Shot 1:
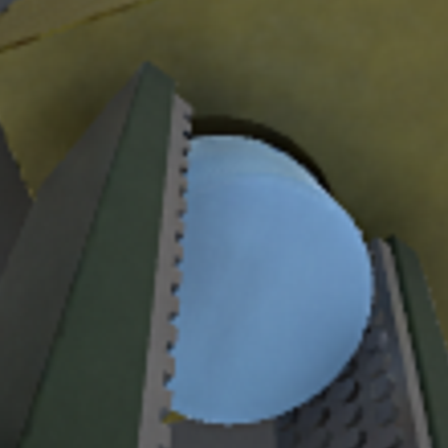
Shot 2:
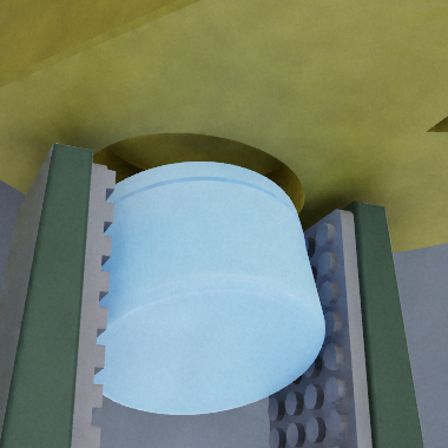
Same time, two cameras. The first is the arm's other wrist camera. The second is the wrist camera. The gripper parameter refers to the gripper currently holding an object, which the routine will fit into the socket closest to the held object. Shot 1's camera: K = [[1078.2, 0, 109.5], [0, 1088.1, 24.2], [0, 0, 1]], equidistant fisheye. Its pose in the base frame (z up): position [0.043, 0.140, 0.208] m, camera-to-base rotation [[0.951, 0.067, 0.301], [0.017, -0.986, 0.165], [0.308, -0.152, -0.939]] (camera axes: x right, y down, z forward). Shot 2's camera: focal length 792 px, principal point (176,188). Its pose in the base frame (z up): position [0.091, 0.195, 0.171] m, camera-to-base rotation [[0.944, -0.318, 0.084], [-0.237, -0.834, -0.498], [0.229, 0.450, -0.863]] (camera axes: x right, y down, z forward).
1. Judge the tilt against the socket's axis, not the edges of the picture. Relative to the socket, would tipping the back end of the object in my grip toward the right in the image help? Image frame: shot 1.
No
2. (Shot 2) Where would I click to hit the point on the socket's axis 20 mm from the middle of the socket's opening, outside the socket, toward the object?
(178,327)
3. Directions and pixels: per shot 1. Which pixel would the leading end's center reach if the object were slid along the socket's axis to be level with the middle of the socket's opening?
(218,226)
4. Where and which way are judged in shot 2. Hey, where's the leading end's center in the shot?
(187,240)
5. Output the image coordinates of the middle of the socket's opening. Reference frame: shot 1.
(218,226)
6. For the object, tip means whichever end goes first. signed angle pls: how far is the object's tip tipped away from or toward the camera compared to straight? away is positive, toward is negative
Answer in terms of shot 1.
+12.6°
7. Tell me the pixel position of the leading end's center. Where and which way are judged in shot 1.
(214,254)
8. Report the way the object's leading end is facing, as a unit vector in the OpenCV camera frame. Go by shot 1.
[-0.11, -0.12, 0.99]
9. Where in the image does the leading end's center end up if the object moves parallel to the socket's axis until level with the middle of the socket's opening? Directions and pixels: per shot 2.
(191,194)
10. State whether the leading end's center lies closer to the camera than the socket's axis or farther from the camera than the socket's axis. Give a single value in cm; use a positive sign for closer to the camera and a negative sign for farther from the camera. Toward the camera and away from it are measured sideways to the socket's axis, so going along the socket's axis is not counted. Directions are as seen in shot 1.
0.00
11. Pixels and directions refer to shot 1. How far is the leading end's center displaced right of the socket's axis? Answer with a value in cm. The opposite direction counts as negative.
0.00
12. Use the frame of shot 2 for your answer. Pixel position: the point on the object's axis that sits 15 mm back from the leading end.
(200,331)
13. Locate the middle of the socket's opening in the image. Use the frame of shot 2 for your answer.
(191,194)
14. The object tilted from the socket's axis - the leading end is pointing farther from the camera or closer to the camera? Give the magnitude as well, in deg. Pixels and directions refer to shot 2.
farther, 15.3°
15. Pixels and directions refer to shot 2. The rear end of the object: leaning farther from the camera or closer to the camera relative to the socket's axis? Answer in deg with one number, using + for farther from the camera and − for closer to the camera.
-15.3
